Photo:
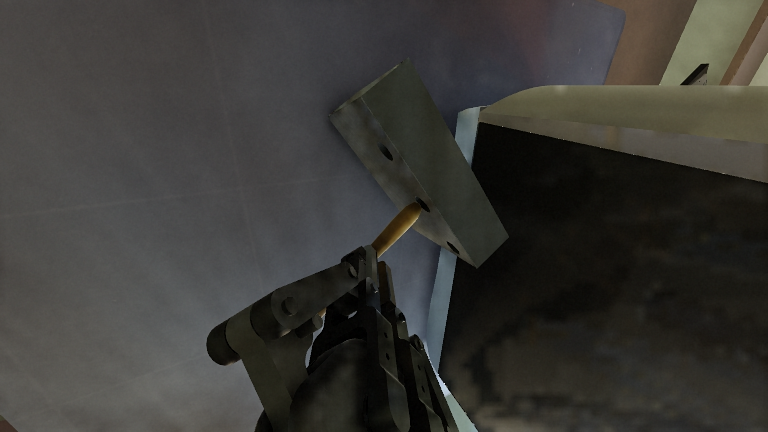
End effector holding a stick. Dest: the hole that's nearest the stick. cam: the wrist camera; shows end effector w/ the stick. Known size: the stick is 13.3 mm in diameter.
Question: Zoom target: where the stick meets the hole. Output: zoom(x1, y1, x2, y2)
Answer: zoom(360, 170, 460, 270)
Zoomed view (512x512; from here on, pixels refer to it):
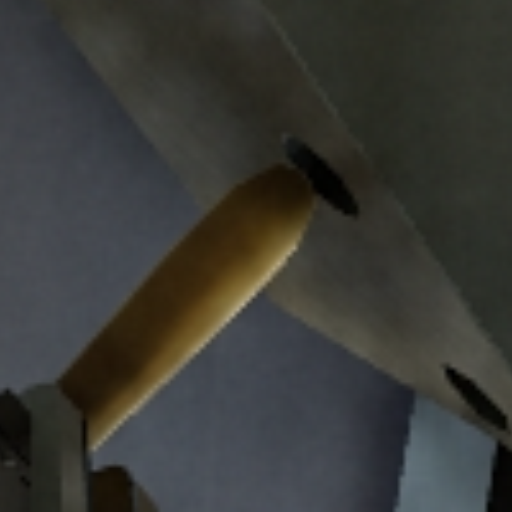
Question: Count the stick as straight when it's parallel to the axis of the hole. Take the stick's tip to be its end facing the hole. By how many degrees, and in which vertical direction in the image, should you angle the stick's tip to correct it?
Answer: 3.7° down
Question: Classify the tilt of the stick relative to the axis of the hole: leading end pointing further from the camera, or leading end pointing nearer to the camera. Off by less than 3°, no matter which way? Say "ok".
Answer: Further
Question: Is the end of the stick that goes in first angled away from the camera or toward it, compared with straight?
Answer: away
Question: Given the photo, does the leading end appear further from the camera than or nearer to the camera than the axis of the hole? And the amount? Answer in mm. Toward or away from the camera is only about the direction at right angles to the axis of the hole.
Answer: Hard to tell from this view: probably between 7.0 mm nearer and 6.0 mm further. I'd look again from closer, or from another side.
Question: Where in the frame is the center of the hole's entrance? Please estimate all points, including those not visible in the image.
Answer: (320, 177)
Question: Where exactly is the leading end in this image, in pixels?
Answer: (301, 177)
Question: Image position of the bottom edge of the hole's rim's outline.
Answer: (358, 217)
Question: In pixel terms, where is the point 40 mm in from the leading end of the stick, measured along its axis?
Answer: (123, 364)
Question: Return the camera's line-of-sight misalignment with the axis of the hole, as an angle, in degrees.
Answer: 75.5°
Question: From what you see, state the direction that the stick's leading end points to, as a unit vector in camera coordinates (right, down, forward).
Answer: [0.67, -0.67, 0.33]
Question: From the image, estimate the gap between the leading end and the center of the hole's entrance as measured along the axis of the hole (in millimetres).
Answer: 2.1 mm
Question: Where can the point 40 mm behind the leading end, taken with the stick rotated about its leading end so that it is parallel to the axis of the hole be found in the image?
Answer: (103, 358)
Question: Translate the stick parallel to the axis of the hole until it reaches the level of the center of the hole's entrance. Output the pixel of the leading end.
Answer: (311, 168)
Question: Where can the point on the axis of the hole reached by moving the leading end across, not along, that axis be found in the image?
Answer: (310, 186)
